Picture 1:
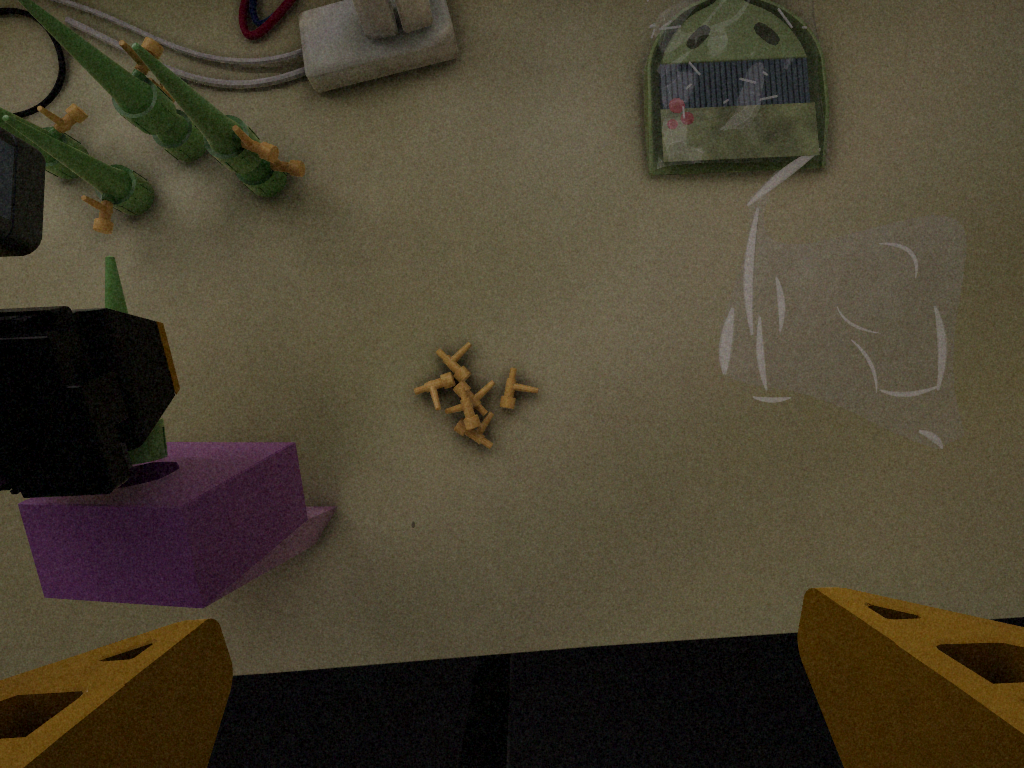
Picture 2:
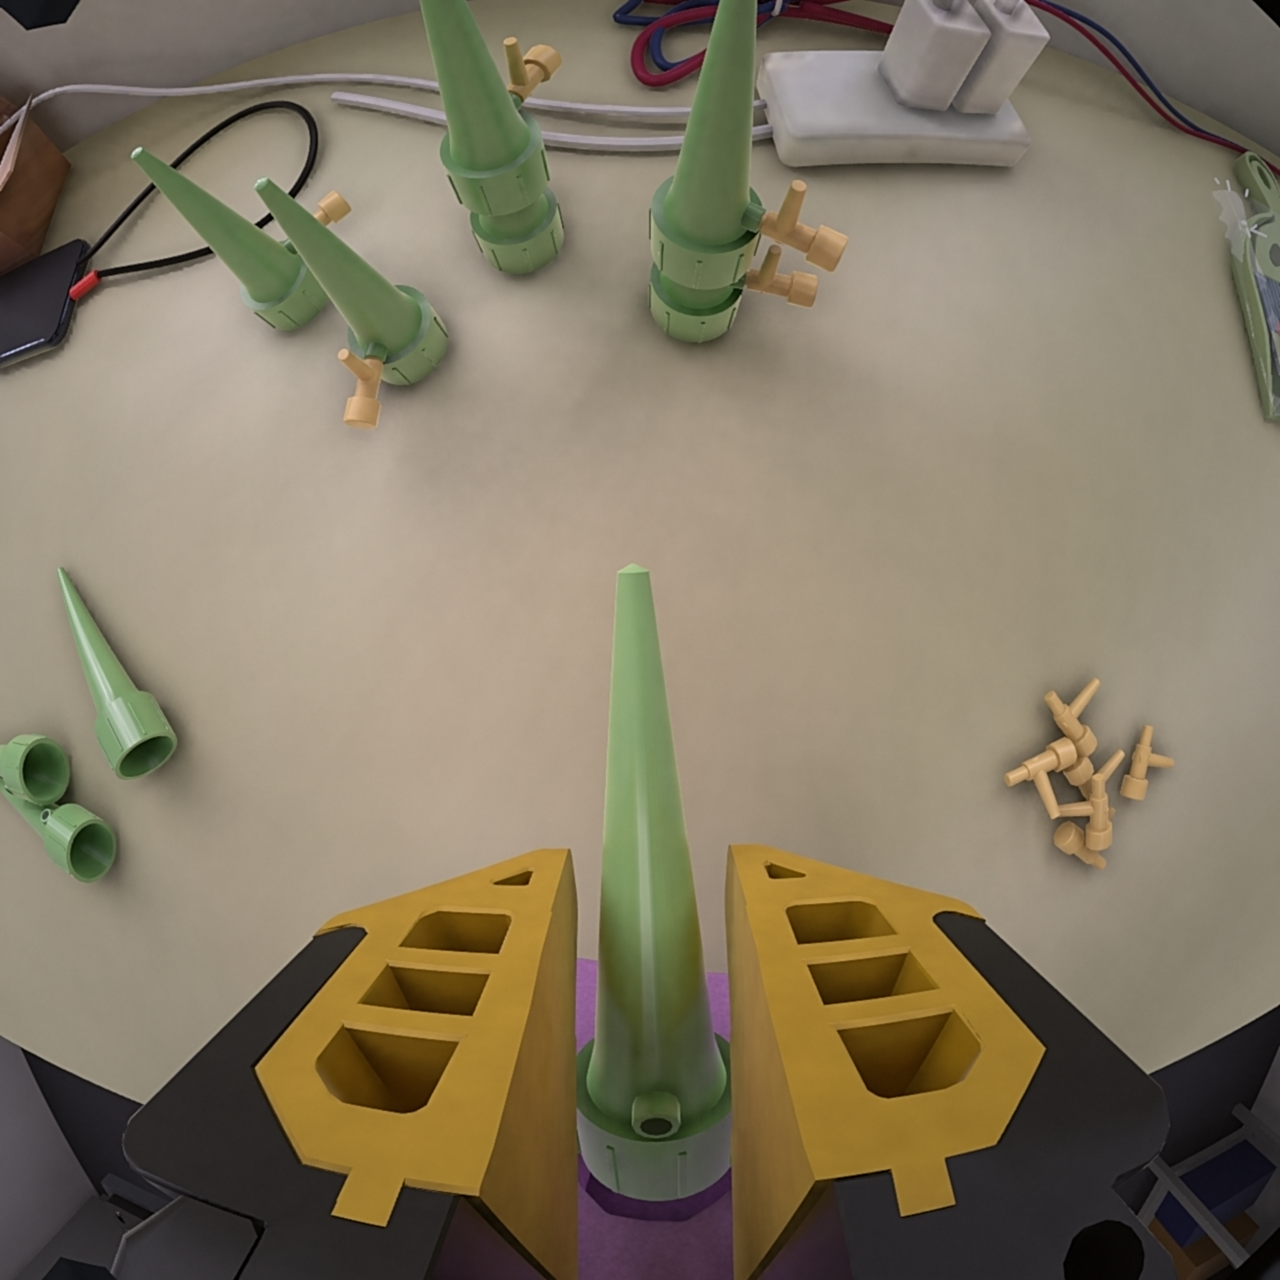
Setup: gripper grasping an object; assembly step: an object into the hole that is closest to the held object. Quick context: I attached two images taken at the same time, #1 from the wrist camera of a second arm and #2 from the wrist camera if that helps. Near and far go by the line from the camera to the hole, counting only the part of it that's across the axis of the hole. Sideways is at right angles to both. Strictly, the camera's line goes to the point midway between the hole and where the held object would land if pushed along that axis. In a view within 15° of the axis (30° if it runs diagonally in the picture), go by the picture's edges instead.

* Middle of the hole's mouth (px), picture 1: [139, 474]
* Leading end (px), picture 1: [133, 460]
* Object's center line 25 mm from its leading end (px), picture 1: [128, 412]
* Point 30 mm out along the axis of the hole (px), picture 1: [127, 418]
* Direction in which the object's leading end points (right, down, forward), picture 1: [0.06, 1.00, 0.07]
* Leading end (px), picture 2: [659, 1138]
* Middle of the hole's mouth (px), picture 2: [657, 1145]
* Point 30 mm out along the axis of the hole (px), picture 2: [652, 1071]
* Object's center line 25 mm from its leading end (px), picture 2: [655, 1056]
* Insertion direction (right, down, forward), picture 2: [0.05, 0.94, 0.33]
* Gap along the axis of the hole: 9 mm
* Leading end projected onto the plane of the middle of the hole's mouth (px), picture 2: [660, 1155]
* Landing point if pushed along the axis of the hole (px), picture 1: [137, 475]

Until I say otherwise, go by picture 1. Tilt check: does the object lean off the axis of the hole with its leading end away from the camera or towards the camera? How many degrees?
Towards, 6 deg

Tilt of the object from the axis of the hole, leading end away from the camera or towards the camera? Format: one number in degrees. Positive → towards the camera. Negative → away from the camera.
+6

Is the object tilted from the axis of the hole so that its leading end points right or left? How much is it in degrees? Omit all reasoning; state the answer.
Left, 5 deg

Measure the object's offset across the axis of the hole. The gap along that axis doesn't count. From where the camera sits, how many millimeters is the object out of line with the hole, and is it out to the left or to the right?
1 mm, to the left

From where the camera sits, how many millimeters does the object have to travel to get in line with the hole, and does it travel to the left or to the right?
1 mm, to the right

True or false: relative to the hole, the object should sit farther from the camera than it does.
True

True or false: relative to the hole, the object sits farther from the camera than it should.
False
